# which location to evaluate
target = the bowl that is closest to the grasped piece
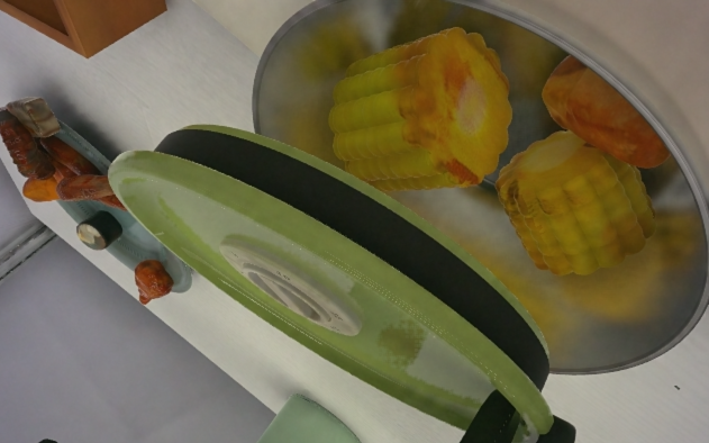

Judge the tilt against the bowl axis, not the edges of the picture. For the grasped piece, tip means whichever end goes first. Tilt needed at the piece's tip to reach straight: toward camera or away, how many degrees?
Away, 11°
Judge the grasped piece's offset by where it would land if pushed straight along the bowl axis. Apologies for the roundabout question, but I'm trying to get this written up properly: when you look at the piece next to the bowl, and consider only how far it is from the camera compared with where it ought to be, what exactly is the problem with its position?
It's too far from the camera
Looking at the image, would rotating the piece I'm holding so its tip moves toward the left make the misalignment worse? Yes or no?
Yes
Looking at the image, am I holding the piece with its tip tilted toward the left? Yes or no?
Yes
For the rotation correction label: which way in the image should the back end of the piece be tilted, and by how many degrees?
Left, 7°
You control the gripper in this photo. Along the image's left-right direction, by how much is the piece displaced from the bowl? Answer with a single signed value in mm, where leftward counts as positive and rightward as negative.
+11.0 mm
